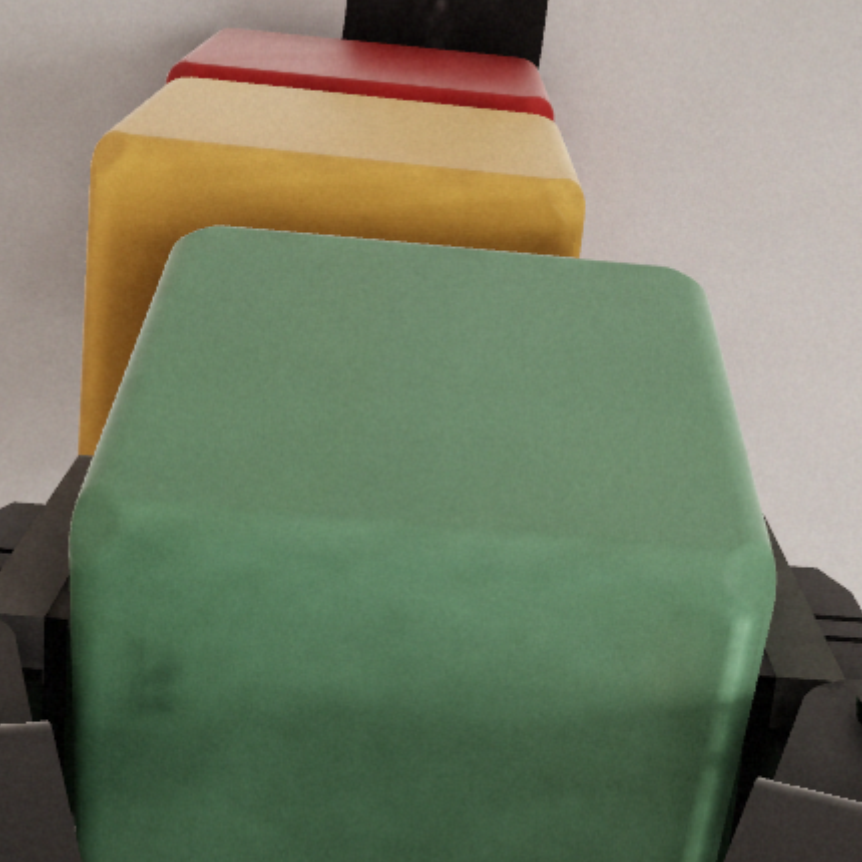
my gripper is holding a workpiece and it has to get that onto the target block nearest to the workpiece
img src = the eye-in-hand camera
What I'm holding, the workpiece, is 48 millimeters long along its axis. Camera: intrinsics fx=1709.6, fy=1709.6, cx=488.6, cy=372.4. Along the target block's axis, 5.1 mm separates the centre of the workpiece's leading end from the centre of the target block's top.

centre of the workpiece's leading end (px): [422, 462]
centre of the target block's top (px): [320, 400]
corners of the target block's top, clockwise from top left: [90, 137], [587, 190], [529, 639], [70, 596]
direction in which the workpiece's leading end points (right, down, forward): [0.00, -0.49, 0.87]
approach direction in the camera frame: [-0.02, -0.29, 0.96]
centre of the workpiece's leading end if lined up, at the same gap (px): [316, 416]
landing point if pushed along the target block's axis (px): [423, 445]

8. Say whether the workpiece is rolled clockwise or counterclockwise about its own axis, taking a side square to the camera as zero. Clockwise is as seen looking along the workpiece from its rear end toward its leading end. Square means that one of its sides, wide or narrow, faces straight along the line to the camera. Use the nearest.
clockwise

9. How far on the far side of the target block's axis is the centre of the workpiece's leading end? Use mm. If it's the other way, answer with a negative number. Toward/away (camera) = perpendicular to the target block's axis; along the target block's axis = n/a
3.2

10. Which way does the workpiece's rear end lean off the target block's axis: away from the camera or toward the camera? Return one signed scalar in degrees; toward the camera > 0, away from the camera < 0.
-12

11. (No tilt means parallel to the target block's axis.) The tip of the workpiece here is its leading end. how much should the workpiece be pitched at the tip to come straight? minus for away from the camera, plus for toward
-12°
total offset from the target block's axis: 11.2 mm
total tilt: 12°
